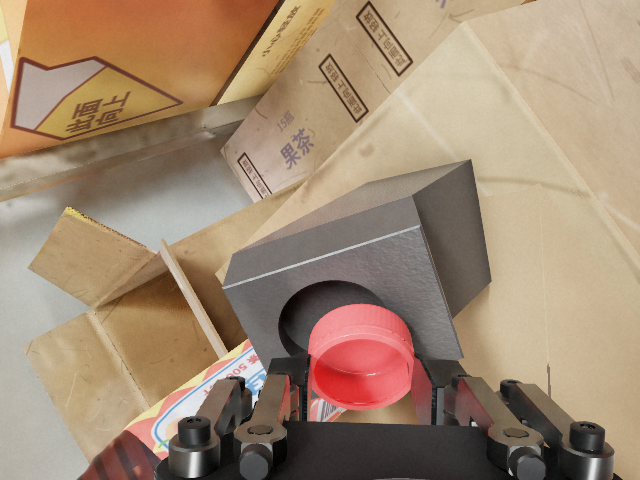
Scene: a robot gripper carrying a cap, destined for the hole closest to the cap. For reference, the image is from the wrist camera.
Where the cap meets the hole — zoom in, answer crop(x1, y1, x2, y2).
crop(200, 190, 480, 470)
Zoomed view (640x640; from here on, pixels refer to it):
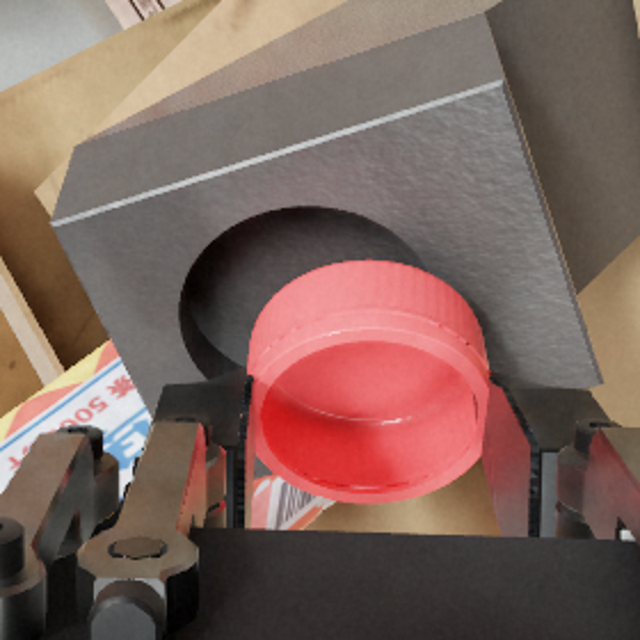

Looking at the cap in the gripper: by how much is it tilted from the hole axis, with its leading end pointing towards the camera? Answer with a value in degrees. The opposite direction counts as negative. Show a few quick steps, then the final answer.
Leading end at x=365, y=342
10 mm back along its center line: x=367, y=385
If it were straight, that would be at x=368, y=379
The difference has a component of 6.2 px further from the camera
At about 4.94 px/mm, that's 6.2 / 4.94 = 1.3 mm
Its rear end leans asin(1.3 / 10) = 7° that way, so its leading end points nearer to the camera
Final answer: +7

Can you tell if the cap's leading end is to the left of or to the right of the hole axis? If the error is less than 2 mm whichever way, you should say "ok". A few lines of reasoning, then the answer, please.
Leading end at x=365, y=342, hole at x=308, y=317
Gap along the axis ≈ 3.7 mm
Pushed straight in, it lands at x=364, y=329
Its miss has a component of 56.4 px to the right
Scale that way ≈ 5.86 px/mm
Offset = 56.4 / 5.86 = 9.6 mm
Final answer: Right

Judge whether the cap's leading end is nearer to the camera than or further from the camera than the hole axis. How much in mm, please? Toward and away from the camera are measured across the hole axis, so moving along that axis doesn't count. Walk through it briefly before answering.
Leading end at x=365, y=342, hole at x=308, y=317
Gap along the axis ≈ 3.7 mm
Pushed straight in, it lands at x=364, y=329
Its miss has a component of 13.5 px further from the camera
Scale that way ≈ 4.81 px/mm
Offset = 13.5 / 4.81 = 2.8 mm
Final answer: 2.8 mm further
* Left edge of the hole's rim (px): x=179, y=321
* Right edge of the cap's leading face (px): x=479, y=339
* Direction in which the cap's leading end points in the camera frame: [0.02, -0.56, 0.83]
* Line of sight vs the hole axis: 35 degrees
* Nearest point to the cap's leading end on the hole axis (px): x=308, y=330
